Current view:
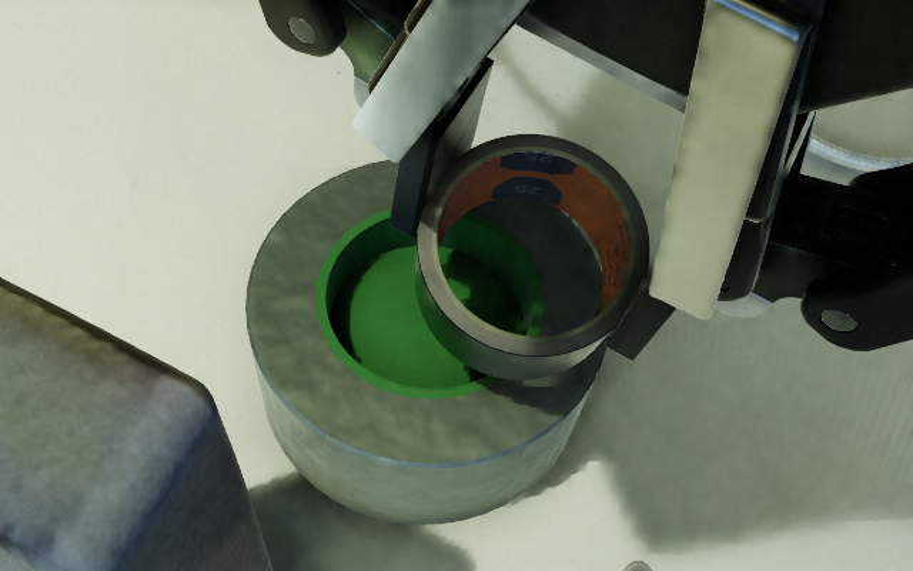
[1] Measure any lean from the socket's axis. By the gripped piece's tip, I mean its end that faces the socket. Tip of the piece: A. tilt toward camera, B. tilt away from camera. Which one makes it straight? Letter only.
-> A

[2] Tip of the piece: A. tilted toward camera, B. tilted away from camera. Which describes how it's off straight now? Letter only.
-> B

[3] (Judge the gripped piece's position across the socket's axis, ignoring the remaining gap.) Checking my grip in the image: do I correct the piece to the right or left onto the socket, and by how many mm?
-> Left, 19 mm

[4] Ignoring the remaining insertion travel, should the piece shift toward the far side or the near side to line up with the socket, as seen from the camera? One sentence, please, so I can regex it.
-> It should shift toward the far side.
